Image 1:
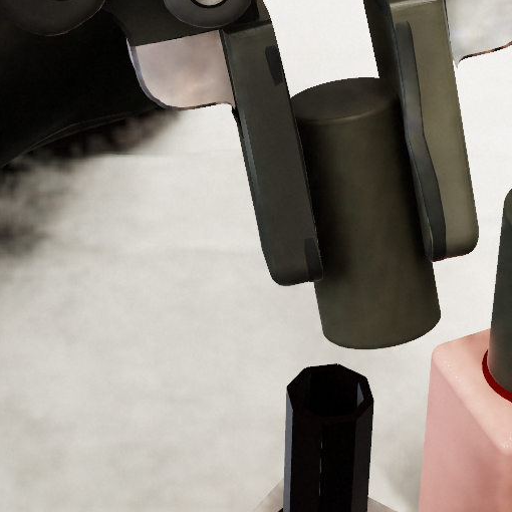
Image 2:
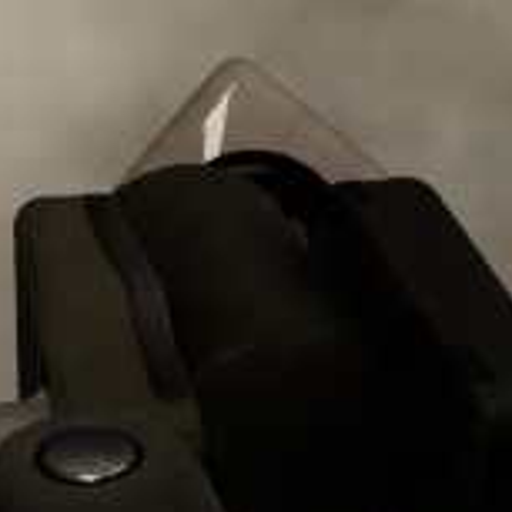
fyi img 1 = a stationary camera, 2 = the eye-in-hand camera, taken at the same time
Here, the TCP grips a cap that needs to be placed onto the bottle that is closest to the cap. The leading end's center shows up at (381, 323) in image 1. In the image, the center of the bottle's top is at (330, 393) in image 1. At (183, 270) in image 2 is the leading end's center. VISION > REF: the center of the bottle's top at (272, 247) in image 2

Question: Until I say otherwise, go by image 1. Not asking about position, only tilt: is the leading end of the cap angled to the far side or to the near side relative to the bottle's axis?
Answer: Near side
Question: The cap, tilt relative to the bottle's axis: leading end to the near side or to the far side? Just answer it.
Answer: Near side
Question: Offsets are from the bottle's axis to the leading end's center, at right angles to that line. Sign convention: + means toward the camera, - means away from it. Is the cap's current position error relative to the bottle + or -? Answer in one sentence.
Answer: The error is -.
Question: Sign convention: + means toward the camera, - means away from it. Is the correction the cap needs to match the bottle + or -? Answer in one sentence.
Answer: The correction is +.
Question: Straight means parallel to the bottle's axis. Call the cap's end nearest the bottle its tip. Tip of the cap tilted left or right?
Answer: Right
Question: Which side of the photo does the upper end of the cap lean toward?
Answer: The left.
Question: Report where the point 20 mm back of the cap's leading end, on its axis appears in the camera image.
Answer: (358, 195)
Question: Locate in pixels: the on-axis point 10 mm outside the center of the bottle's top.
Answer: (332, 344)
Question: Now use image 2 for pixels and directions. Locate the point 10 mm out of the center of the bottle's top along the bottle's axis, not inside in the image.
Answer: (280, 246)
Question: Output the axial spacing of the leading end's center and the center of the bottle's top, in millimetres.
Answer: 12
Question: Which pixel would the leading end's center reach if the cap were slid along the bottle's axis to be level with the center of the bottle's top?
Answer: (180, 269)
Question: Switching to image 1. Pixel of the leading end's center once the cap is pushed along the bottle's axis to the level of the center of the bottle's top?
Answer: (378, 382)
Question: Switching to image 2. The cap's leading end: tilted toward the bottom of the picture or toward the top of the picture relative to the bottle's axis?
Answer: Up
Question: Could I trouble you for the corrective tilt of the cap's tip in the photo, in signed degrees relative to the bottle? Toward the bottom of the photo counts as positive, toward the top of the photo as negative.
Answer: +20°
